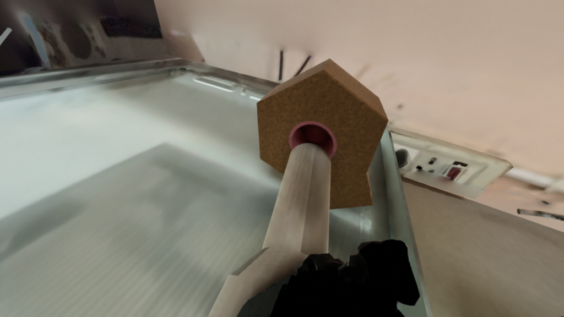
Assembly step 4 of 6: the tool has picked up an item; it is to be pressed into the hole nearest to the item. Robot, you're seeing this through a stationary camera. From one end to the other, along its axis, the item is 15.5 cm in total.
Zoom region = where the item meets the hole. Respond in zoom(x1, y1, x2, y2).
zoom(160, 57, 420, 317)
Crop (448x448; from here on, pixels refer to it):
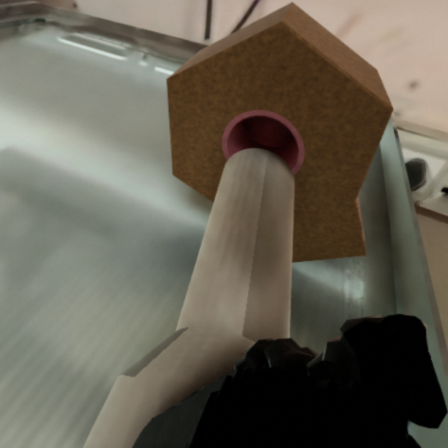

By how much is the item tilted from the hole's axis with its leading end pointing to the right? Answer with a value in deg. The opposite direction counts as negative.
-1.4

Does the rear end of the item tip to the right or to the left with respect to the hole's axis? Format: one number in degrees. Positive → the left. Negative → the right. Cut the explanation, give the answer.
-1.4

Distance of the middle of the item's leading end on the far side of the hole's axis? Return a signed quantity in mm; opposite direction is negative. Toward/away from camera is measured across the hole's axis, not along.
-1.7

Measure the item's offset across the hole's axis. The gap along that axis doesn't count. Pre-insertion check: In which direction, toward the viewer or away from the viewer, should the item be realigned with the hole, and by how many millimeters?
Away from the viewer, 1.7 mm

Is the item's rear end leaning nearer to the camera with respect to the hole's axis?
Yes

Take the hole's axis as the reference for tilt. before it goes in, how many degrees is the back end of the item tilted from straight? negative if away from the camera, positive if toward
+2.4°
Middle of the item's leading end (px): x=258, y=179
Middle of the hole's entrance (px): x=262, y=149
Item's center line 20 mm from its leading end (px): x=243, y=243
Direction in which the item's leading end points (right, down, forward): [0.26, -0.55, 0.79]
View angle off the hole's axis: 32.1°
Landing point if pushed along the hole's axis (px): x=267, y=145
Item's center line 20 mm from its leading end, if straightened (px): x=239, y=245
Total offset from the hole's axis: 2.0 mm
